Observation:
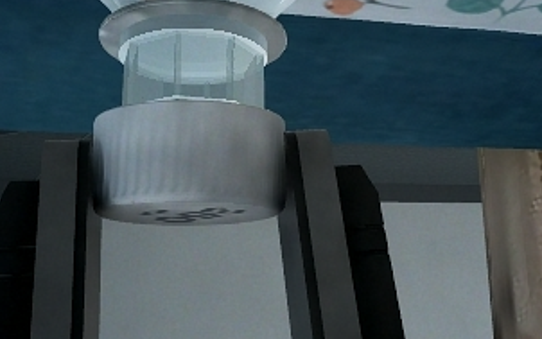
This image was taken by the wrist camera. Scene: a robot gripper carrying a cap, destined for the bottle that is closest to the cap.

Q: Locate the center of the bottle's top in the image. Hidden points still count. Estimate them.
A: [192, 120]

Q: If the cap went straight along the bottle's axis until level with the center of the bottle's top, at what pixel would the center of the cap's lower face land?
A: [191, 99]

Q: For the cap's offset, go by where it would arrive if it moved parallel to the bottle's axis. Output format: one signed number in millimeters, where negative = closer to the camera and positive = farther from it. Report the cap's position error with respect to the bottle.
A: -10

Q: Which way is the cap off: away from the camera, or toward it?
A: toward

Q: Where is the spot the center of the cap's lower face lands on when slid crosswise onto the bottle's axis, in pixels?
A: [191, 142]

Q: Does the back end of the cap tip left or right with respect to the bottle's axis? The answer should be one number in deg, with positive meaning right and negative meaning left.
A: 1

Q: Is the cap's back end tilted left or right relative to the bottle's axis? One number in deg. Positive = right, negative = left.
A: 1

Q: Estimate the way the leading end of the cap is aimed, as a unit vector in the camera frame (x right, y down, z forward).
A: [-0.03, -0.97, 0.24]

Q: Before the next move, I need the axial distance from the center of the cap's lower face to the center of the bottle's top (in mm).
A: 4

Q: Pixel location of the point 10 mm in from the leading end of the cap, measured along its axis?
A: [190, 186]

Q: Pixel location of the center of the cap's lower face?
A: [191, 123]

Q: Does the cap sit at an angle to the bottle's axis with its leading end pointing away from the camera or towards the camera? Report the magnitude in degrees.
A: 5° towards

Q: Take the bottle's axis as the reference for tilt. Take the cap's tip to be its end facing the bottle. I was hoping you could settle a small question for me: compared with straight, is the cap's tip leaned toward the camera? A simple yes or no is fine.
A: Yes

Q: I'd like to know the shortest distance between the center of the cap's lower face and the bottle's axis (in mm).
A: 10
